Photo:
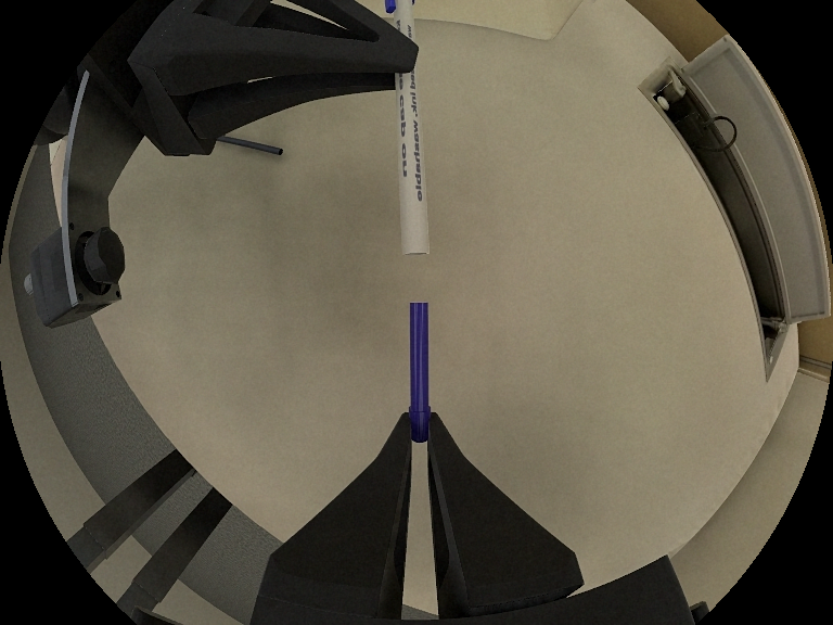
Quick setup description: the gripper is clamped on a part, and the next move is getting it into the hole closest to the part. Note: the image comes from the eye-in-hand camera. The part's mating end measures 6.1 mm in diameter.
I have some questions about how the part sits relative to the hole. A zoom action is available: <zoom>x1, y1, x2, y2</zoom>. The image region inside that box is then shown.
<zoom>310, 190, 520, 400</zoom>
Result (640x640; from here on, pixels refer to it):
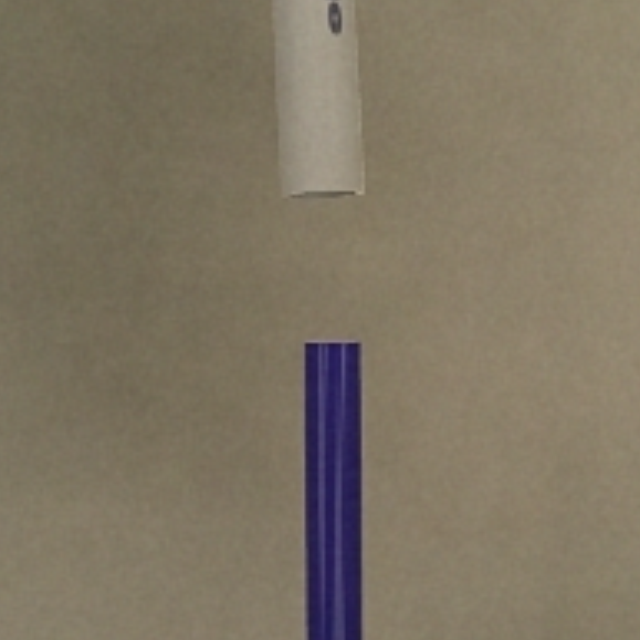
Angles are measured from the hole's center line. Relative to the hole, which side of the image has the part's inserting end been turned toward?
Right
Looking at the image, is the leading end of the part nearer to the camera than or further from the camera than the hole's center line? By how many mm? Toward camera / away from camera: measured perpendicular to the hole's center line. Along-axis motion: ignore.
Hard to tell from this view: probably between 1.0 mm nearer and 14.0 mm further. A closer look or another angle would help.
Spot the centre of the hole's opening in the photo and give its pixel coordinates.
(322, 194)
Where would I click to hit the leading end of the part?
(332, 341)
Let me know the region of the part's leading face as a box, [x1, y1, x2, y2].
[303, 340, 360, 343]
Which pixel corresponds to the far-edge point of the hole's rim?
(323, 197)
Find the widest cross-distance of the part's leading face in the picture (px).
57
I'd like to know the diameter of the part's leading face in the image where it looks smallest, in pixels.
3
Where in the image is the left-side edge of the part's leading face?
(303, 342)
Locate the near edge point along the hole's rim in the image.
(322, 191)
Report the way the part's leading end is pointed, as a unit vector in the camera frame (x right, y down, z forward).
[-0.01, -1.00, -0.09]
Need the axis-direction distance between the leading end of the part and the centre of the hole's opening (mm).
15.1
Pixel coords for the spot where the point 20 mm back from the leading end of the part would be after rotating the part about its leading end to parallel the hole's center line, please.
(340, 523)
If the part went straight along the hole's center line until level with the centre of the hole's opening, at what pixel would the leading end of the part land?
(325, 199)
